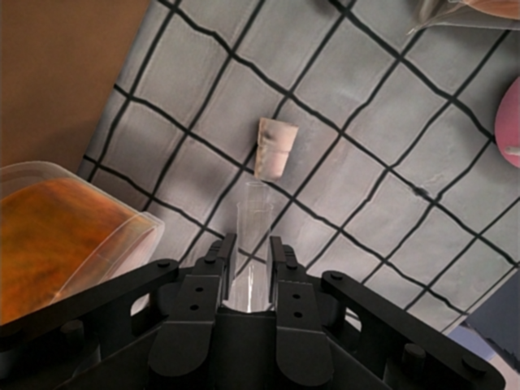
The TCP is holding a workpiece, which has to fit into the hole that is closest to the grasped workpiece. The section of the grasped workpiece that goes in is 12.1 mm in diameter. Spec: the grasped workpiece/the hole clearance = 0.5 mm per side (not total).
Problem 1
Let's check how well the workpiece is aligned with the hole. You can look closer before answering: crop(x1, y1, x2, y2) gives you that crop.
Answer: crop(210, 150, 310, 250)
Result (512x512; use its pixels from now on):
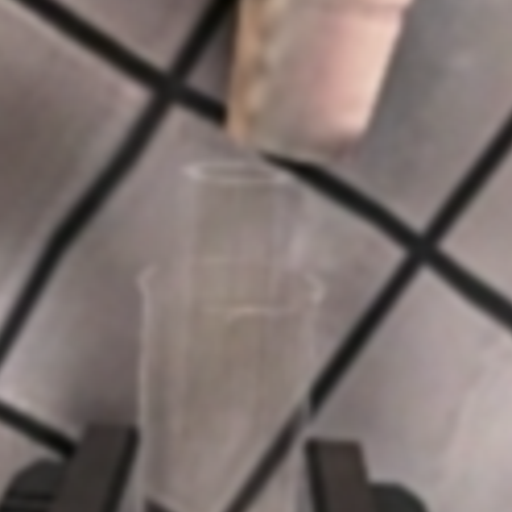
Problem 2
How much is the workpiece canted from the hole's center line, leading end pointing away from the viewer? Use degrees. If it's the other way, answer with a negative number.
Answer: +3
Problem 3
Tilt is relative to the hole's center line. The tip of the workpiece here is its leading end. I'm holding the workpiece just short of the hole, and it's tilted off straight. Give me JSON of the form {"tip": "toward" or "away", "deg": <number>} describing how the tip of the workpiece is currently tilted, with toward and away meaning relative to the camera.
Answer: {"tip": "away", "deg": 3}
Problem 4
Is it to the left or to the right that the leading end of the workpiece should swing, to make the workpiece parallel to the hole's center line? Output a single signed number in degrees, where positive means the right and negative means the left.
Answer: +9
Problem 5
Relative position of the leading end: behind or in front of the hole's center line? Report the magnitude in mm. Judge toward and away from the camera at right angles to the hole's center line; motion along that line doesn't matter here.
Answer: Unclear from this view: probably between 10.0 mm in front and 0.0 mm. I'd look again from closer, or from another side.
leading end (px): [238, 173]
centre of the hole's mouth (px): [290, 145]
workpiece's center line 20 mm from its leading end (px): [228, 347]
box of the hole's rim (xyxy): [231, 128, 347, 164]
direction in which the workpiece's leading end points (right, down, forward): [0.06, -0.98, -0.21]
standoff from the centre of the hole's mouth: 3.7 mm
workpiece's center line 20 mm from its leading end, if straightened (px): [202, 340]
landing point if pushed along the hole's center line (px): [245, 141]
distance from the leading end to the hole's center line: 5.7 mm
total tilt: 9°
